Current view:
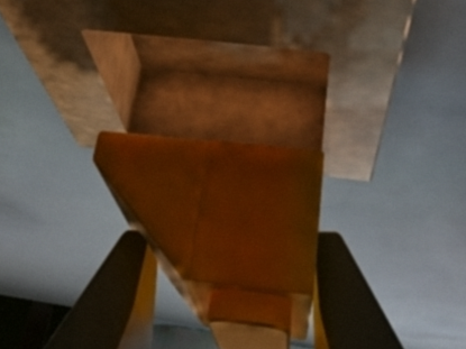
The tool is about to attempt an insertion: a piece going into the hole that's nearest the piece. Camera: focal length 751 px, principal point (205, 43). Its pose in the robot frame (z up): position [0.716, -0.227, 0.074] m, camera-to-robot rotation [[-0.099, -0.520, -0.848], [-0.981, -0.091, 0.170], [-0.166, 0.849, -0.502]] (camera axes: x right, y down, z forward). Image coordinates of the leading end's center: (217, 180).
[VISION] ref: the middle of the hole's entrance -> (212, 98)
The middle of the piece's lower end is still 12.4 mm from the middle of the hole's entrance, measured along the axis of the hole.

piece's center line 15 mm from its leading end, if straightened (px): (201, 276)
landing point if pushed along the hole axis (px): (229, 110)
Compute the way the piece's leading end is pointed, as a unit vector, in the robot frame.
[0.00, 0.02, -1.00]
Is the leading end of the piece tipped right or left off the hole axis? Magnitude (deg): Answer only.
1 deg left
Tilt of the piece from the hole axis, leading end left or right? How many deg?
1 deg left
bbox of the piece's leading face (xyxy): [97, 127, 324, 223]
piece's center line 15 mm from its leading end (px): (203, 277)
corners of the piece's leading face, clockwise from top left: (97, 127), (324, 149), (315, 223), (135, 203)
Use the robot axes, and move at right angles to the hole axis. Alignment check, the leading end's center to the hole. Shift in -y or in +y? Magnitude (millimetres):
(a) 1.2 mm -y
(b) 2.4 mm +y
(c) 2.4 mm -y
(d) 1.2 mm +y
b
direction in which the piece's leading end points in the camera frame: [0.14, -0.85, 0.50]
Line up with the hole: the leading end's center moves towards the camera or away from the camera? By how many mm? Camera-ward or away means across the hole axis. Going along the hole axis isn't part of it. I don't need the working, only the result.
3.0 mm towards
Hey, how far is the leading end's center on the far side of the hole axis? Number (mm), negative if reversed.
3.0
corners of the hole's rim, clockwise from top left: (79, 28), (330, 51), (321, 156), (126, 133)
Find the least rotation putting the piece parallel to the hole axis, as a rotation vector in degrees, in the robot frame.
[-1, 0, 0]
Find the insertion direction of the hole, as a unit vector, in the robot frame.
[0.00, 0.00, -1.00]
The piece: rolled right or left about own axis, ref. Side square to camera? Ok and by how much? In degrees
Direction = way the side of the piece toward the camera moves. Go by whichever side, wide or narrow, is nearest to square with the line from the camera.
7 deg left
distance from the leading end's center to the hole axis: 4.2 mm
